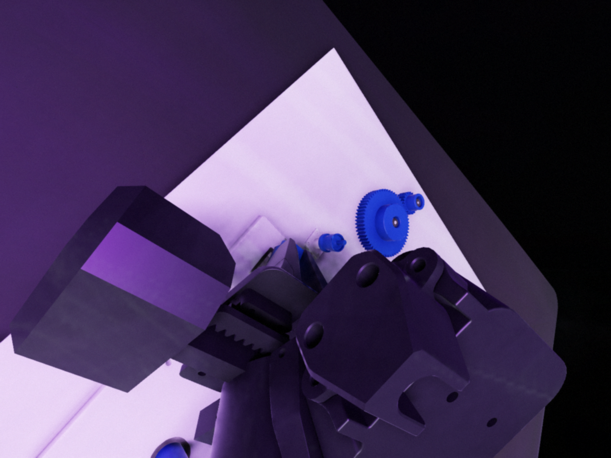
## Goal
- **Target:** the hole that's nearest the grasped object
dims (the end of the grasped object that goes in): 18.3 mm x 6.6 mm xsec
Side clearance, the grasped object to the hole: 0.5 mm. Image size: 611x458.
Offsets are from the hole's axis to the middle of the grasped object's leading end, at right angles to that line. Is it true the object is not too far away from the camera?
No
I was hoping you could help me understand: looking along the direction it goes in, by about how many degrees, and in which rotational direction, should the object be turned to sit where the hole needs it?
9° clockwise
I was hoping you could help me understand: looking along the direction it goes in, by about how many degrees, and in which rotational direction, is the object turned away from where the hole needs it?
9° counterclockwise
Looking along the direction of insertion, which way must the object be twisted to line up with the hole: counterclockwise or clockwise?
clockwise
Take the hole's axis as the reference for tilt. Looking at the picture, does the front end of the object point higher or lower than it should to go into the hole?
lower
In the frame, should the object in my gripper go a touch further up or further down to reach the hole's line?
down
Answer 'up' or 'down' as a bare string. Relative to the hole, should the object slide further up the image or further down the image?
down
